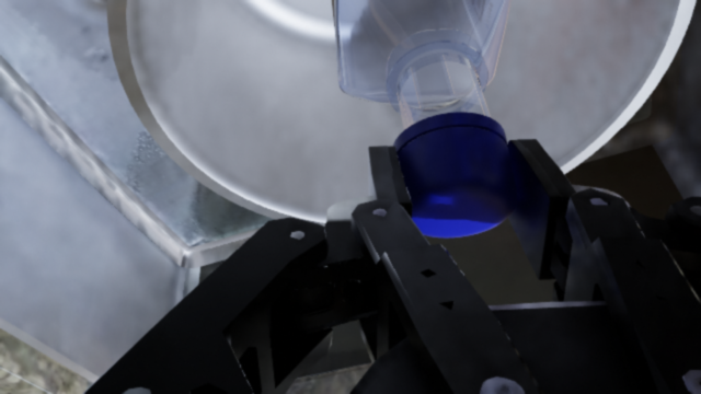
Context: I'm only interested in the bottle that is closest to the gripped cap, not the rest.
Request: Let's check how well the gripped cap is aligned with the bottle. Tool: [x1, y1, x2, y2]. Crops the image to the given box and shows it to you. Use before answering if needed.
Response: [330, 10, 540, 220]
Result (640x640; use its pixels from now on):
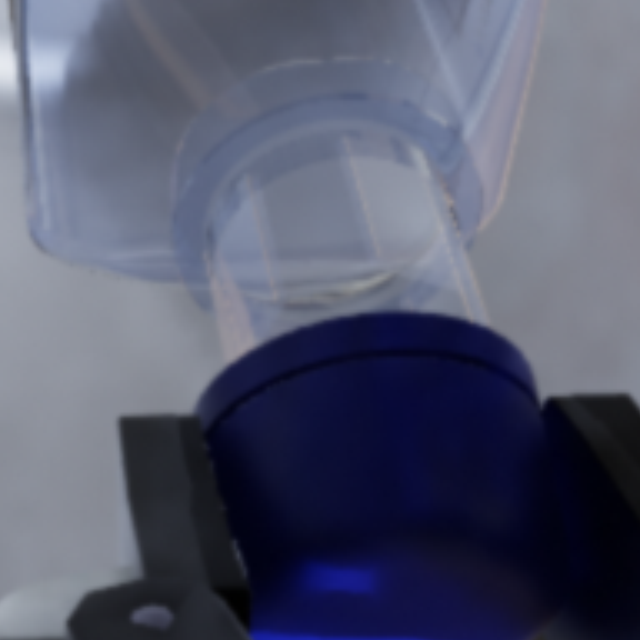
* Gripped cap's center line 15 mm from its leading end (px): (384, 558)
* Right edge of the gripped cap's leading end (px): (535, 382)
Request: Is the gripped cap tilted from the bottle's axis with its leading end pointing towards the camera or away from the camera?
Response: Towards
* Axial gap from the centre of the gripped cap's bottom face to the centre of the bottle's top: 10 mm
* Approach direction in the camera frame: [-0.08, -0.76, 0.64]
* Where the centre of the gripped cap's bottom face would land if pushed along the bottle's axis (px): (342, 345)
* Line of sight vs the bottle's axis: 46°
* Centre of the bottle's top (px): (363, 363)
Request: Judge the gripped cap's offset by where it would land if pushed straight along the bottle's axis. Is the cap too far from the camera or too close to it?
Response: Too close to the camera, by 3 mm.
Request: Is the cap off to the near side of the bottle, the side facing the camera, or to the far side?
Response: near
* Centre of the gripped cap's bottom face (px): (361, 417)
